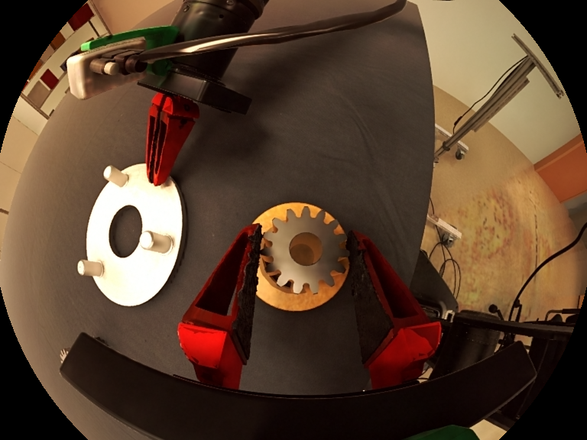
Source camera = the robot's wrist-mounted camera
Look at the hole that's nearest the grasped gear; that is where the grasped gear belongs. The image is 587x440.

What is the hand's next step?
Tilt the grasped gear's rear end 3.5° left and 4.2° down in the image, pivoting on its leading end. Shift the grasped gear 3 mm left and 2 mm up in the image. Then slide it straight in.
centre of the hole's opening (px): [295, 255]
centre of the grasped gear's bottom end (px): [301, 256]
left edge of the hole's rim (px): [262, 255]
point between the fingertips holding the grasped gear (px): [305, 239]
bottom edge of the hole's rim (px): [295, 289]
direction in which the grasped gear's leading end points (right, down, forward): [-0.06, 0.31, 0.95]
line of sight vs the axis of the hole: 4.2°

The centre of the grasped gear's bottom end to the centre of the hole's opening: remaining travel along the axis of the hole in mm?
Unclear when looking along the axis: roughly 8 to 22 mm. A side view would help.
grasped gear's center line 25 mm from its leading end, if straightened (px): [302, 252]
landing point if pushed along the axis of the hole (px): [300, 258]
